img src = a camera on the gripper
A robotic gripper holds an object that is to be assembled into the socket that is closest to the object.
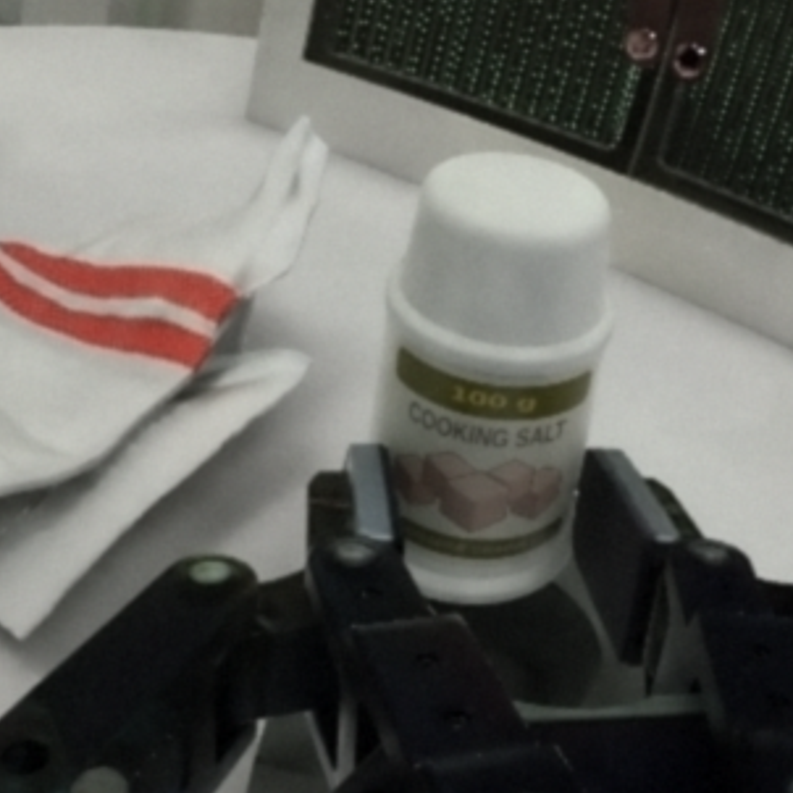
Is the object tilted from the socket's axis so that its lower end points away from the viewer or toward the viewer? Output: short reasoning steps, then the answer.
If it were straight, the object would be seen about 54° from end-on
It's seen about 46° from end-on
Its rear end leans 54 - 46 = 8° toward the viewer, so its lower end points away from the viewer
So: away

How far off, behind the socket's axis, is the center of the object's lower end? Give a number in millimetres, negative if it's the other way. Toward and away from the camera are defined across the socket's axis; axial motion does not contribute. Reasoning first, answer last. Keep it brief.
Lower end at (462, 518), socket at (486, 630)
Gap along the axis ≈ 18.3 mm
Pushed straight in, it lands at (438, 587)
Its miss has a component of 23.6 px away from the viewer
Scale that way ≈ 3.24 px/mm
Offset = 23.6 / 3.24 = 7.3 mm
So: 7.3

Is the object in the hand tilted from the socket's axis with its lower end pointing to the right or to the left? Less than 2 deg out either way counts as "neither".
right
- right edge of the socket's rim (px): (601, 671)
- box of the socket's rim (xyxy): [365, 549, 602, 726]
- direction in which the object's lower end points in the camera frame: [-0.04, 0.80, 0.60]
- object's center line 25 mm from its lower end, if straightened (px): (498, 410)
